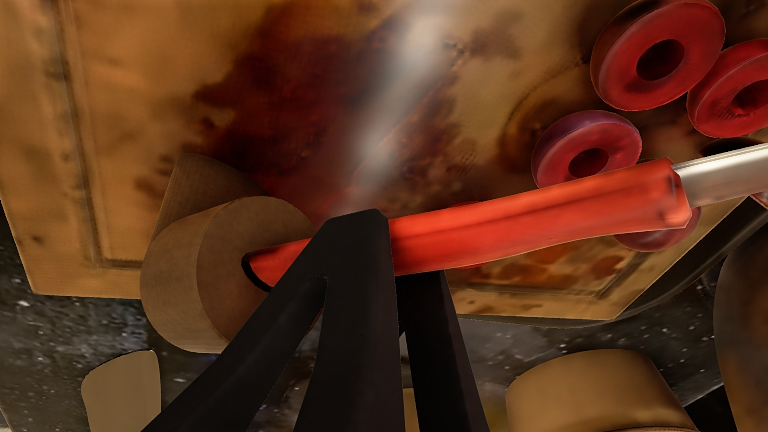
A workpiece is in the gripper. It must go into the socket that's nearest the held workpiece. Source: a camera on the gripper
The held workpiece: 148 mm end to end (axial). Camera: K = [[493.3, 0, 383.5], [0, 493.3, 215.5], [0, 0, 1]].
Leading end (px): (271,271)
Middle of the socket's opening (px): (270,272)
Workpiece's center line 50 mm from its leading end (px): (439,240)
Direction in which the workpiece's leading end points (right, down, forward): [-0.77, 0.18, 0.61]
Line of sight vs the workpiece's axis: 38°

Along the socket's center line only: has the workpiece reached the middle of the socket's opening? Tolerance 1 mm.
Yes
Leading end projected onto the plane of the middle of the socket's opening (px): (270,271)
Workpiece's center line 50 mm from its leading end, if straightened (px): (432,246)

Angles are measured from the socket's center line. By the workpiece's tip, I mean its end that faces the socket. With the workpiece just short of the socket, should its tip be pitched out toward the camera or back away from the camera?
Back away from the camera

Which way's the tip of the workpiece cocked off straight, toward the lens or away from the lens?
Toward

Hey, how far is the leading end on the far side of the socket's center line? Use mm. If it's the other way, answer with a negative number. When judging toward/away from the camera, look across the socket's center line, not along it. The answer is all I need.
-0.1

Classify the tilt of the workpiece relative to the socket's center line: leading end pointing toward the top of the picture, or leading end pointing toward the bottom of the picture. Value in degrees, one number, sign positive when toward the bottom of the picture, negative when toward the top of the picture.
+1
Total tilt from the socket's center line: 3°
